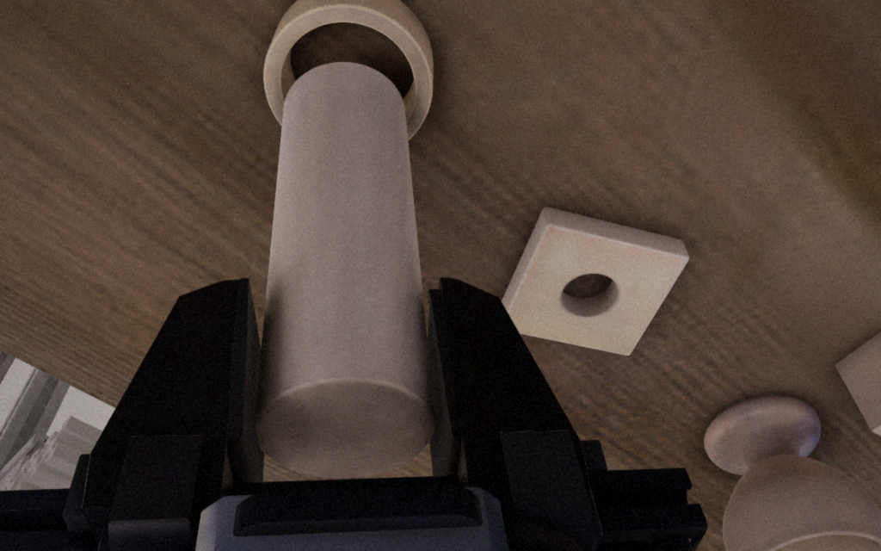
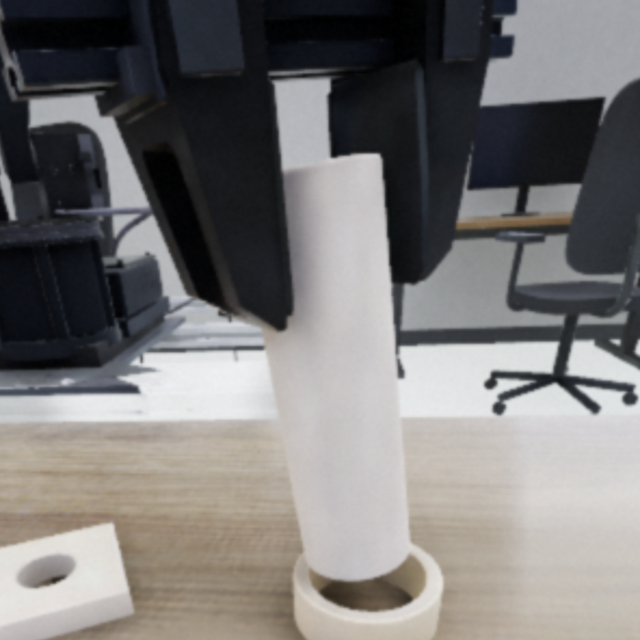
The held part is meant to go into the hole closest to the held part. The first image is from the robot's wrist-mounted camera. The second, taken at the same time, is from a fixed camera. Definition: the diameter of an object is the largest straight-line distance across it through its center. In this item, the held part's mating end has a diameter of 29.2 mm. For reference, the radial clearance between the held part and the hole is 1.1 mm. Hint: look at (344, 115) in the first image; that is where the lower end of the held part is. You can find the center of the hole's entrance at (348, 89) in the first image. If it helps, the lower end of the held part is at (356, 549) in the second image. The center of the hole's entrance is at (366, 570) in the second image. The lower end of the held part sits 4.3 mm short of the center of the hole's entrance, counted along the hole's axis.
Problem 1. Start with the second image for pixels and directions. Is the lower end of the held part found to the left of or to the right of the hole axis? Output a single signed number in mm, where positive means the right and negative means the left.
-3.0
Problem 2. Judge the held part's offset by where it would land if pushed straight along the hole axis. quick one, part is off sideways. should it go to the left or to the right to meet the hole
to the right
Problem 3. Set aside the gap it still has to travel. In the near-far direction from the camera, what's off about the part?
It's too far from the camera.
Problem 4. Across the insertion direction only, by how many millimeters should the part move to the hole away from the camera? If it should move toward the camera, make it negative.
-3.8 mm
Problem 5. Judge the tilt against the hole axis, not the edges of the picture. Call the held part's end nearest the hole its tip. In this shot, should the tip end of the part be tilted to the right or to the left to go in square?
It should be tilted to the left.
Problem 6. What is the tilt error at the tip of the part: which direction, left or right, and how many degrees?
Right, 8°
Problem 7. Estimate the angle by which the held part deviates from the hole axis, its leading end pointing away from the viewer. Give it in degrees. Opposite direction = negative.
-1
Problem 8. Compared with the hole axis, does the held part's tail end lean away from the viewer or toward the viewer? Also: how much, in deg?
1° away
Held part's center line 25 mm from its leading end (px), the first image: (345, 180)
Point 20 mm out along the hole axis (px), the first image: (340, 129)
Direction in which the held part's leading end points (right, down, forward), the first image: [-0.09, -0.71, 0.69]
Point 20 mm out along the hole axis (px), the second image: (369, 508)
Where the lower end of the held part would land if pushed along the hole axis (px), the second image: (356, 562)
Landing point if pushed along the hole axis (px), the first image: (346, 107)
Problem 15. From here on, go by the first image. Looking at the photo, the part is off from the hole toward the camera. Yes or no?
No
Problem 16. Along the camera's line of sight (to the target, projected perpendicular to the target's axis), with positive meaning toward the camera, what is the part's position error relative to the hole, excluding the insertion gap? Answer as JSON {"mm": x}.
{"mm": -4.8}
